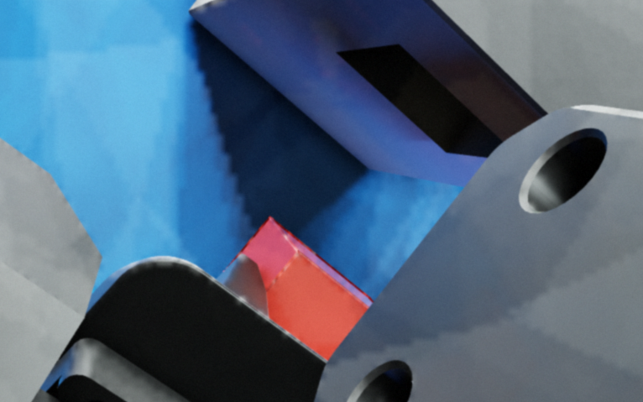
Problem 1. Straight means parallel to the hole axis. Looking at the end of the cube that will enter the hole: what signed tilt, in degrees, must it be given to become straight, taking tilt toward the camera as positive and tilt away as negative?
-7°
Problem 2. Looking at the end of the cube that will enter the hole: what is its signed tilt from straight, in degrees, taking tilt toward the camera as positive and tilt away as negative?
7°
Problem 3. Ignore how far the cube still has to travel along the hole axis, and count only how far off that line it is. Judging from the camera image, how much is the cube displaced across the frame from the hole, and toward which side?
6.4 mm toward the right
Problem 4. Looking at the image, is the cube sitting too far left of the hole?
No
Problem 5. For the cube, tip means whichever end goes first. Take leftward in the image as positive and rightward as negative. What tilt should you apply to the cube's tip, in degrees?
4°
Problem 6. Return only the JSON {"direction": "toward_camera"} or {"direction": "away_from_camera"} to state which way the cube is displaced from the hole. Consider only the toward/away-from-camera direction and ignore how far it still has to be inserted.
{"direction": "away_from_camera"}
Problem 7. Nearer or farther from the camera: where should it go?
nearer
